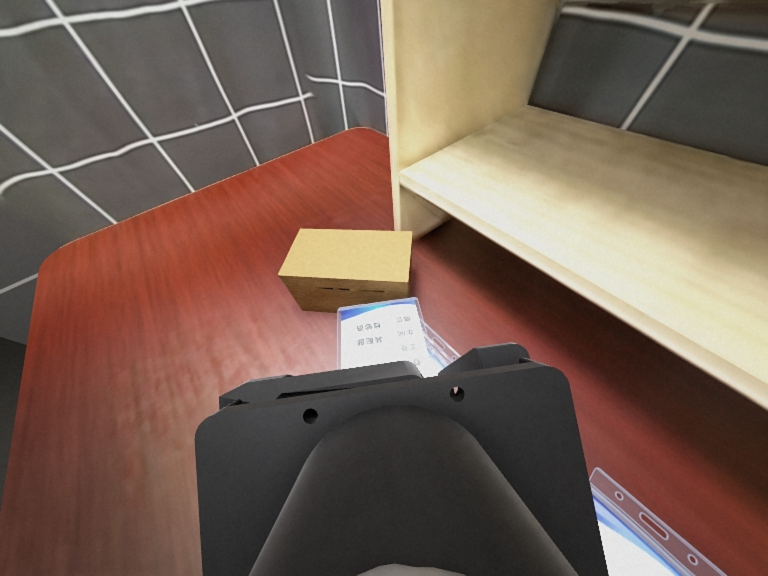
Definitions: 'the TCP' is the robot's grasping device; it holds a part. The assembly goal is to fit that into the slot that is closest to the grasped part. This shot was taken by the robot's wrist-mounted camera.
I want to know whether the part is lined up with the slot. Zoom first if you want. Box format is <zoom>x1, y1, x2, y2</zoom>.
<zoom>290, 220, 510, 440</zoom>
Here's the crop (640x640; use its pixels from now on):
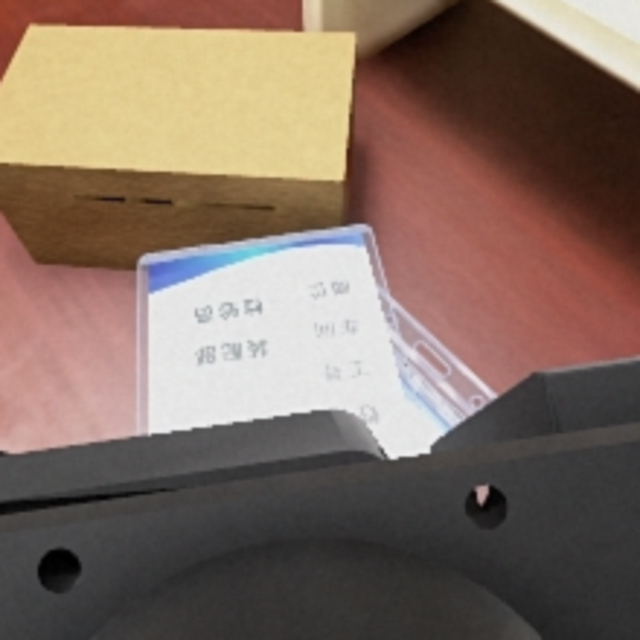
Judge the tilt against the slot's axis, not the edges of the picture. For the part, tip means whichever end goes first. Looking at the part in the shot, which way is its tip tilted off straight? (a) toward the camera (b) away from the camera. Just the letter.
b
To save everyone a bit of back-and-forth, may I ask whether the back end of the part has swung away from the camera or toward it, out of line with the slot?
Toward
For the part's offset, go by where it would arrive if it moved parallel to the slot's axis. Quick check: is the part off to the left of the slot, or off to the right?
It's off to the right.
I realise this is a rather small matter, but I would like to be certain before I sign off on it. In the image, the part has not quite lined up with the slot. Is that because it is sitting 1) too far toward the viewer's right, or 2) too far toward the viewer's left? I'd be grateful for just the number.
1
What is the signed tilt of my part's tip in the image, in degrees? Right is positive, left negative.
-12.6°
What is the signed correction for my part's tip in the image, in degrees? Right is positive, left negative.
12.6°
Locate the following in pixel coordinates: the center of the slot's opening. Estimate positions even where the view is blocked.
(183, 203)
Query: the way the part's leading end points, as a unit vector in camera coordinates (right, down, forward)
[-0.12, -0.75, 0.66]
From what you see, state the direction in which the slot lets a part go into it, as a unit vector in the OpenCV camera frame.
[0.12, -0.81, 0.58]
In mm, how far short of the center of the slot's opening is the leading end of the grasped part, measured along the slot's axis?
10.4 mm
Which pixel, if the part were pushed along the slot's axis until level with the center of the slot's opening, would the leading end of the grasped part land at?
(259, 211)
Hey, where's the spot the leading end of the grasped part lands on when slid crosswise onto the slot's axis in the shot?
(176, 230)
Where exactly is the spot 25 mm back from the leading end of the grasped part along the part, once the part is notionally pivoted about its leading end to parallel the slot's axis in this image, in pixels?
(242, 314)
